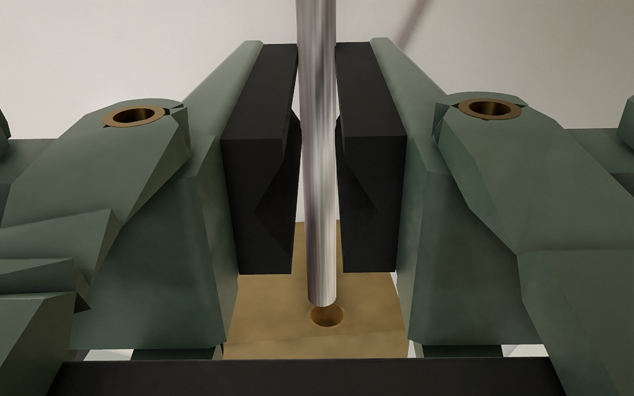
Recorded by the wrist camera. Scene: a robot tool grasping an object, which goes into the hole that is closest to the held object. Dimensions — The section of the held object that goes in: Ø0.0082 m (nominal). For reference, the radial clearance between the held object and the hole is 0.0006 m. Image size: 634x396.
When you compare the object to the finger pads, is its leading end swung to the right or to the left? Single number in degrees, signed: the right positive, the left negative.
0
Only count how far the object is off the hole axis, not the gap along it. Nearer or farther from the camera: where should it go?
nearer
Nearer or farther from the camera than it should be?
farther
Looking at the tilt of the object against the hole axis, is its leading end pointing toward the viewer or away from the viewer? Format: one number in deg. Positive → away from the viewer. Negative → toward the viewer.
1
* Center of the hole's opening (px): (326, 314)
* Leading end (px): (321, 297)
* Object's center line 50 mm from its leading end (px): (318, 137)
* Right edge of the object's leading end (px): (336, 297)
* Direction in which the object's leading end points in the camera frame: [0.02, 0.86, 0.51]
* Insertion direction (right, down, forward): [0.01, 0.86, 0.51]
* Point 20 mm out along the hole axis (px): (326, 259)
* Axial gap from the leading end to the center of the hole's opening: 0.003 m
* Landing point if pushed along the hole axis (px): (322, 305)
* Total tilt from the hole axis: 1°
